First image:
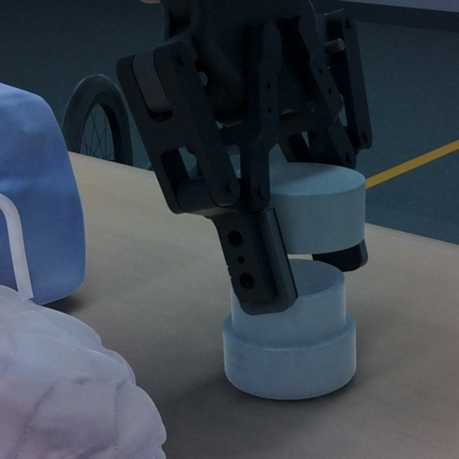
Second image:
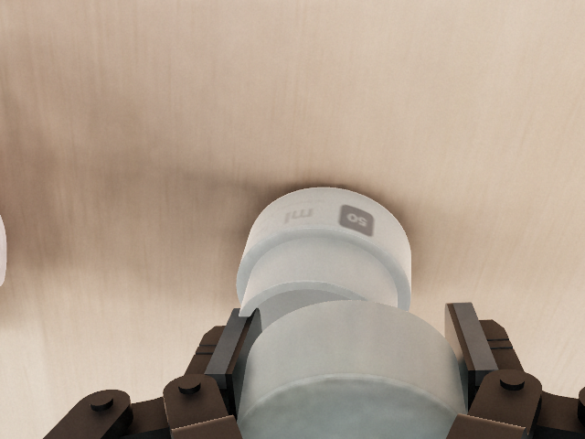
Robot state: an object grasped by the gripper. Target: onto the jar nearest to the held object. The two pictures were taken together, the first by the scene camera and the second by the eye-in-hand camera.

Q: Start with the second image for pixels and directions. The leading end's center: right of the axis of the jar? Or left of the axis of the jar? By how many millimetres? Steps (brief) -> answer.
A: Leading end at (351, 377), jar at (314, 342)
Gap along the axis ≈ 13.8 mm
Pushed straight on, it lands at (354, 338)
Its miss has a component of 39.3 px right
Scale that way ≈ 3.71 px/mm
Offset = 39.3 / 3.71 = 10.6 mm
Answer: right, 10.6 mm
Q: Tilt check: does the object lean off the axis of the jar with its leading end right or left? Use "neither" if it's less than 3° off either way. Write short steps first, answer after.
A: Leading end at (351, 377)
10 mm back along its center line: (351, 410)
If it were straight, that would be at (348, 410)
The difference has a component of 3.0 px right
At about 4.19 px/mm, that's 3.0 / 4.19 = 0.7 mm
Its tail end leans asin(0.7 / 10) = 4° that way, so its leading end points left
Answer: left
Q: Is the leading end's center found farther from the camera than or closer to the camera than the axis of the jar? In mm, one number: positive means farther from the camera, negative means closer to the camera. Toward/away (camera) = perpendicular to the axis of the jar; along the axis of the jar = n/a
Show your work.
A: The second image: leading end at (351, 377), jar at (314, 342)
The first image: leading end at (295, 234), jar at (287, 278)
Let g be the gap along the axis, d the offset away from the second image's camera, and s the offset to the right in the second image
s ≈ 10.6 mm
In the second image it looks 7.2 mm out along the axis: 0.73 g + 0.68 d - 0.03 s = 7.2
In the first image it looks 16.7 mm out along the axis: 0.93 g - 0.23 d + 0.28 s = 16.7
Solving: g = 13.8 mm, d = -3.8 mm
Answer: -3.8
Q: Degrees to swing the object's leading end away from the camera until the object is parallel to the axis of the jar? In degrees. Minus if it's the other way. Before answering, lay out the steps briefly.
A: Leading end at (351, 377)
10 mm back along its center line: (351, 410)
If it were straight, that would be at (348, 410)
The difference has a component of 0.3 px closer to the camera
At about 2.67 px/mm, that's 0.3 / 2.67 = 0.1 mm
Its tail end leans asin(0.1 / 10) = 1° that way, so its leading end points farther from the camera
Answer: -1
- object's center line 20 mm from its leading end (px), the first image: (295, 184)
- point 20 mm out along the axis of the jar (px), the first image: (285, 229)
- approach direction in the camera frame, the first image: [0.05, 0.94, 0.33]
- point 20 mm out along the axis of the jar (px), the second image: (305, 401)
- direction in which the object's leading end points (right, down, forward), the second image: [0.07, -0.59, 0.81]
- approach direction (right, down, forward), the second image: [0.14, -0.59, 0.80]
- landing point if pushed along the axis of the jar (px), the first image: (296, 268)
